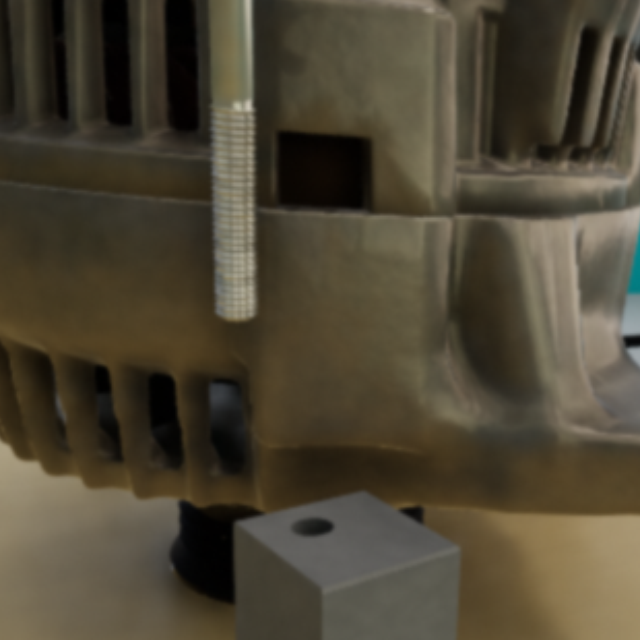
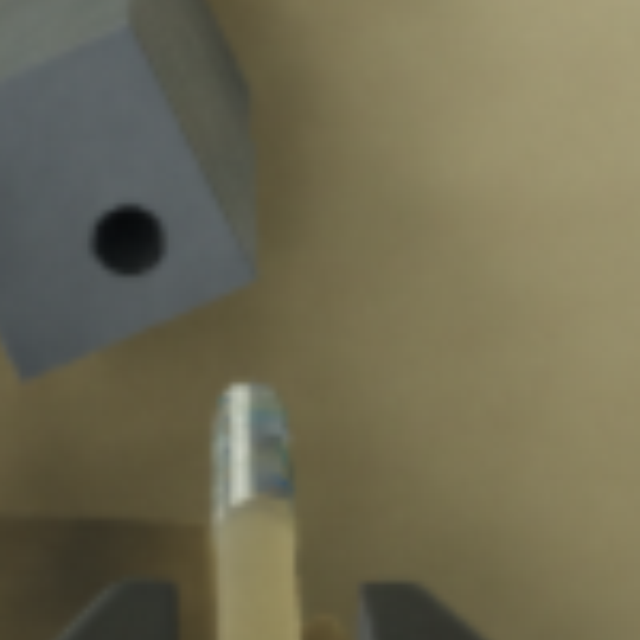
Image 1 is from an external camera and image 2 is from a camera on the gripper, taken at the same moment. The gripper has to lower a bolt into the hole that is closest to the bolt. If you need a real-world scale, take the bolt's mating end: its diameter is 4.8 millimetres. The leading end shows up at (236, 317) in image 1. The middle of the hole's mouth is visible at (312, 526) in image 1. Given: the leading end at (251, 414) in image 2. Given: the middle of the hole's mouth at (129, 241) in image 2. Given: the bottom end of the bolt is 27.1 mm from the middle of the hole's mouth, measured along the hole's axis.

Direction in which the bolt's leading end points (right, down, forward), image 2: [-0.01, -0.21, 0.98]
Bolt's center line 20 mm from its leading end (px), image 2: (254, 514)
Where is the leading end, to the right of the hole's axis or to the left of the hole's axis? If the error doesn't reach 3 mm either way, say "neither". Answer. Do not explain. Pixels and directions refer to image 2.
Right
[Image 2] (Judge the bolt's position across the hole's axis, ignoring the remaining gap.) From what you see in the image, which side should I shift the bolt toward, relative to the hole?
The left
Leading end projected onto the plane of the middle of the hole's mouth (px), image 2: (245, 266)
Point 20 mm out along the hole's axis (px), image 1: (312, 378)
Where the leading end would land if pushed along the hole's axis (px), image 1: (241, 524)
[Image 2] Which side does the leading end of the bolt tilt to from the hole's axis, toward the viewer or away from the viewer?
Away
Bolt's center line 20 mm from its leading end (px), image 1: (233, 146)
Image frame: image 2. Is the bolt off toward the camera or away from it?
away
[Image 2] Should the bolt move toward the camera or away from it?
toward
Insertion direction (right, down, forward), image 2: [-0.02, -0.32, 0.95]
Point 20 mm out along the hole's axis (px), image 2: (122, 344)
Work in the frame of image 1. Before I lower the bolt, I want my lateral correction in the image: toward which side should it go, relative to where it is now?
The right.
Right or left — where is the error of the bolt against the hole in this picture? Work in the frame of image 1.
Left
